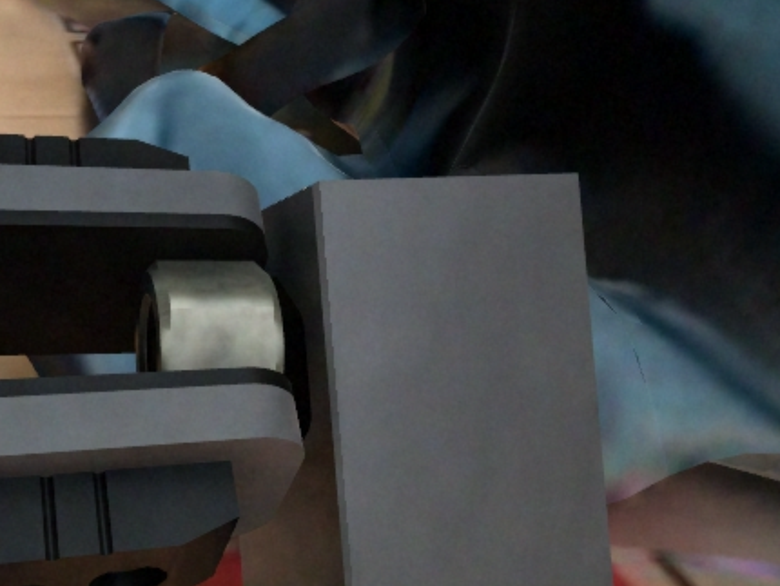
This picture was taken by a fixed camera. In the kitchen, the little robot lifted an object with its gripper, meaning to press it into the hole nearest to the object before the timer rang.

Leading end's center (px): [263, 347]
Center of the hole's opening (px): [281, 370]
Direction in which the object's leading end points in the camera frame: [0.94, -0.02, 0.34]
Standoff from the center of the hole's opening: 3 mm
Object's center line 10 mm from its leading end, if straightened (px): [158, 356]
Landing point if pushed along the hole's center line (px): [294, 345]
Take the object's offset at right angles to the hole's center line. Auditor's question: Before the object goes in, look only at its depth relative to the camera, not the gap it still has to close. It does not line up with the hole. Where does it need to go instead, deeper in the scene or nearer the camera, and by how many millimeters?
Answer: Deeper in the scene, 5 mm
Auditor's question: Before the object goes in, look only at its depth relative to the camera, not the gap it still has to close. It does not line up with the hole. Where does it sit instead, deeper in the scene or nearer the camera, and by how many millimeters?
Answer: Nearer the camera, 5 mm
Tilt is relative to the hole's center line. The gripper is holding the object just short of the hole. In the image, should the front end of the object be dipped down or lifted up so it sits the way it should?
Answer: up
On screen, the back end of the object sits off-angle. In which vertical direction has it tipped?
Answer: Up
